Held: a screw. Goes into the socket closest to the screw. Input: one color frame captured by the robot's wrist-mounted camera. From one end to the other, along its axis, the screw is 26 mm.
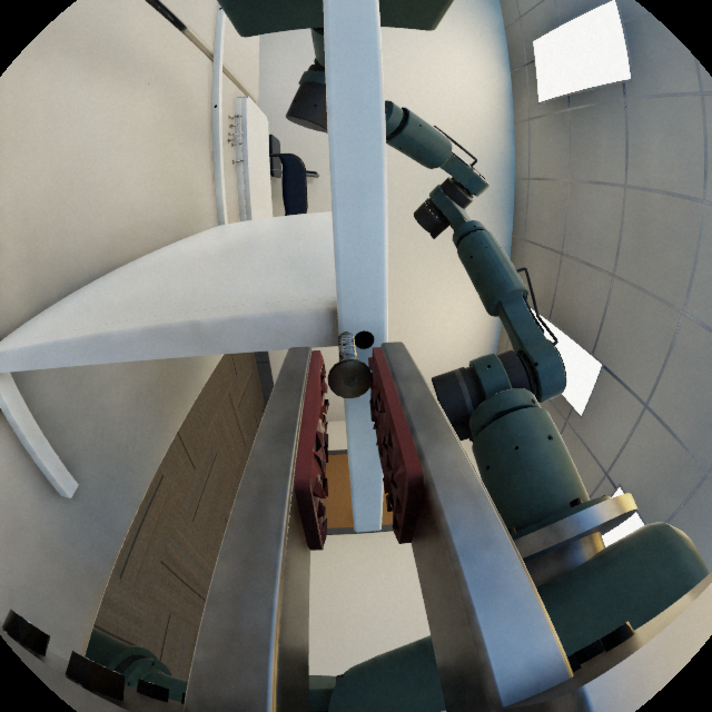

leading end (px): (346, 338)
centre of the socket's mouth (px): (364, 340)
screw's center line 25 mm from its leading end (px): (350, 378)
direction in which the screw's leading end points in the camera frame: [-0.06, -0.42, 0.90]
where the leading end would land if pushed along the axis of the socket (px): (345, 336)
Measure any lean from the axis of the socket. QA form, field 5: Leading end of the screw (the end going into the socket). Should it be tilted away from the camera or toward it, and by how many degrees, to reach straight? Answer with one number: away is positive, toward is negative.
-5°
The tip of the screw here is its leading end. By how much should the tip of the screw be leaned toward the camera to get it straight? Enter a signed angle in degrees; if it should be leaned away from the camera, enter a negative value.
5°
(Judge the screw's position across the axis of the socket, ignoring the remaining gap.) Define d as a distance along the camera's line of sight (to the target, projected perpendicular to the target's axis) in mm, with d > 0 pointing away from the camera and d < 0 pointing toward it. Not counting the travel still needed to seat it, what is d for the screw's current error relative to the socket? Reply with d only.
-2
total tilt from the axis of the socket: 5°
